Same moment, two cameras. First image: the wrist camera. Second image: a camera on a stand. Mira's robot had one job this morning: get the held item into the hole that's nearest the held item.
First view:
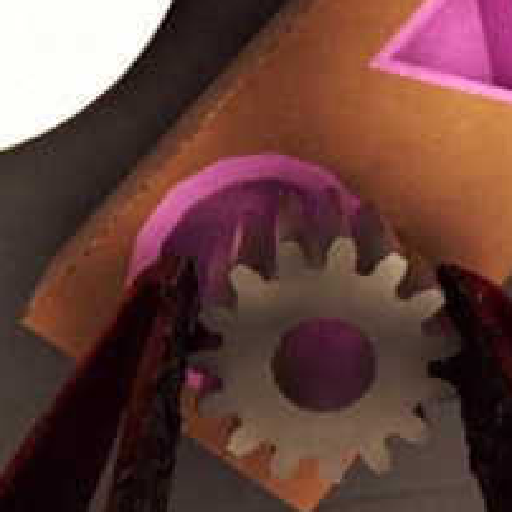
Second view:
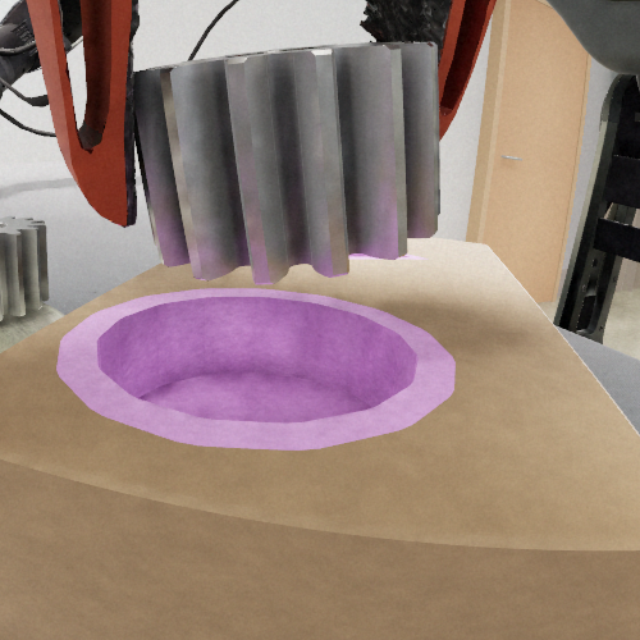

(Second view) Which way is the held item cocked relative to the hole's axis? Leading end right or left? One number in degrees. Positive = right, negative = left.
10
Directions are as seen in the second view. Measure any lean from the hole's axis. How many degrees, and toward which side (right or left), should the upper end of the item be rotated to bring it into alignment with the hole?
10° to the right
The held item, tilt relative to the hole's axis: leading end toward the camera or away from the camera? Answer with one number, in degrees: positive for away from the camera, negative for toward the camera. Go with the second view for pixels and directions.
10
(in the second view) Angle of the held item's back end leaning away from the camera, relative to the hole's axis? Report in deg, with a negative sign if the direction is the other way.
-10
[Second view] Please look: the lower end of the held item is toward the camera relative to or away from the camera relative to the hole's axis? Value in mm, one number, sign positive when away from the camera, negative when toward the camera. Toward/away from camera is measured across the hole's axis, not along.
7.3
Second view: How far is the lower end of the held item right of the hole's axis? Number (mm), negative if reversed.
4.6
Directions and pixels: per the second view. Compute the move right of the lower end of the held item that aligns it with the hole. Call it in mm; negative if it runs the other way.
-4.6
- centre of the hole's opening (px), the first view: [259, 279]
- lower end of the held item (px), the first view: [314, 288]
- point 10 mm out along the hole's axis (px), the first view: [269, 297]
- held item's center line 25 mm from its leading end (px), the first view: [323, 364]
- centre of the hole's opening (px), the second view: [257, 342]
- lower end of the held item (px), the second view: [296, 223]
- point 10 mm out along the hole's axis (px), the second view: [260, 275]
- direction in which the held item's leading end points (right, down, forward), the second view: [0.06, 0.88, 0.48]
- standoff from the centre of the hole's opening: 16.4 mm
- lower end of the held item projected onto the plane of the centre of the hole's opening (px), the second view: [289, 327]
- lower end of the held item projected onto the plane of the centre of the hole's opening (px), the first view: [292, 259]
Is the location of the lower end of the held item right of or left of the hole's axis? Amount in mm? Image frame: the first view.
right, 7.8 mm
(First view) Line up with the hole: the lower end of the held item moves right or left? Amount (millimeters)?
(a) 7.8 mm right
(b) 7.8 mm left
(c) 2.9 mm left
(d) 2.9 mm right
b
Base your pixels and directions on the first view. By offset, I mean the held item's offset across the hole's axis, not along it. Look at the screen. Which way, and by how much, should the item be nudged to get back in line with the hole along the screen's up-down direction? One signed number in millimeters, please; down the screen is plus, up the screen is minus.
+3.8 mm
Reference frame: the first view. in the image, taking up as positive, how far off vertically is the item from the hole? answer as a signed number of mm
+3.8 mm
